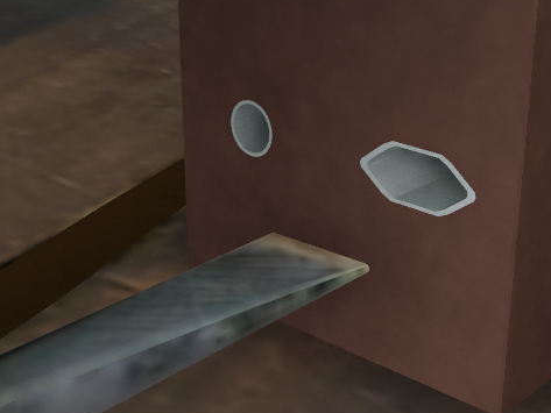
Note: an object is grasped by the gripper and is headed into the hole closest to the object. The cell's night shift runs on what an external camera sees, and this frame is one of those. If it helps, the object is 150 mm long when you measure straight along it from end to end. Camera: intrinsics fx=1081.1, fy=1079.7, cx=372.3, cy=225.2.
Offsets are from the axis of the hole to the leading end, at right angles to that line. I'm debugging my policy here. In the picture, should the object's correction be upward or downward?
Upward
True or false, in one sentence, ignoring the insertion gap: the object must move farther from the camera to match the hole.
True, it must move farther from the camera.
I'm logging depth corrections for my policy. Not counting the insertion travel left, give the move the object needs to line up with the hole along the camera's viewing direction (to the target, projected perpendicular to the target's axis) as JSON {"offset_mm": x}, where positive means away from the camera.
{"offset_mm": 3.4}
